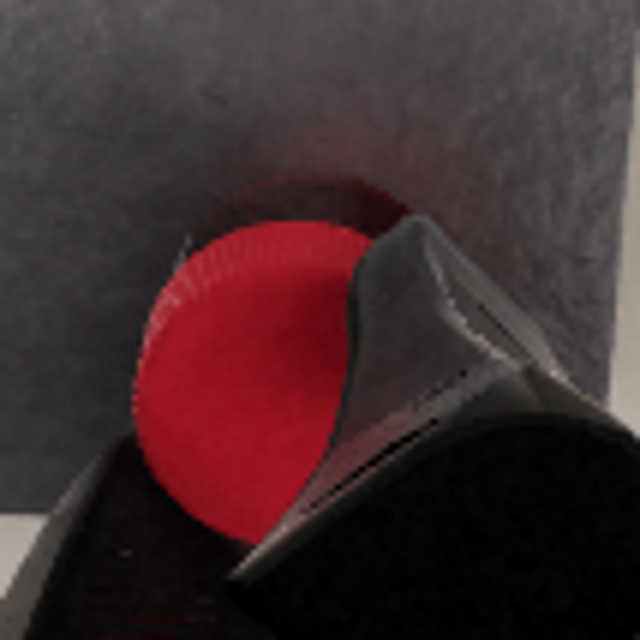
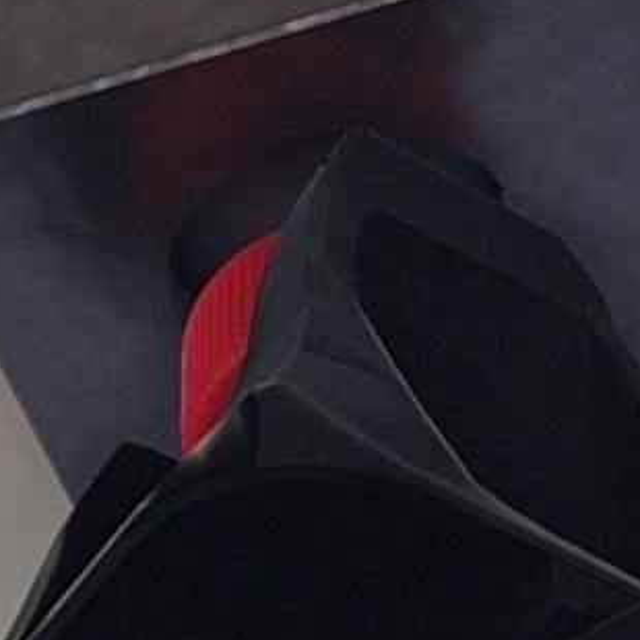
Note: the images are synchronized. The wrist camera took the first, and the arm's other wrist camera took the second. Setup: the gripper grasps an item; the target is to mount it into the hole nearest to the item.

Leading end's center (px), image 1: (296,358)
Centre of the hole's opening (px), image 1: (313,313)
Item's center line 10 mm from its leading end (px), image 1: (292,409)
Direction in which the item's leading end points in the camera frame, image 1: [-0.05, -0.30, 0.95]
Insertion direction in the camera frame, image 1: [0.04, -0.19, 0.98]
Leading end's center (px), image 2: (364,355)
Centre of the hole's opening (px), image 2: (343,265)
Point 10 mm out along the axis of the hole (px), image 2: (360,344)
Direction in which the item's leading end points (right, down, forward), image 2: [0.00, -0.61, 0.79]
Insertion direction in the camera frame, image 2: [-0.12, -0.67, 0.74]
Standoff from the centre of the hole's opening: 12 mm
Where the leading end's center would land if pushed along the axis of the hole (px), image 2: (343,261)
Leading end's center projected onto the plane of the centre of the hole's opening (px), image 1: (312,316)
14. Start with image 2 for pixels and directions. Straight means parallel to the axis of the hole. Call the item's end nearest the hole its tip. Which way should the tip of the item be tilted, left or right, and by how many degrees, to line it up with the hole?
Left, 6 degrees
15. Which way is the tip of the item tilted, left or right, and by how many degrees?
Right, 6 degrees
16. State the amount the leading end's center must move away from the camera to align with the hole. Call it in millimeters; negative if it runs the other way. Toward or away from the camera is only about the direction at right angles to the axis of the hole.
0
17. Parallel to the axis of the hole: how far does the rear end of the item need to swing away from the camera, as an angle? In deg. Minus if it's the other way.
5
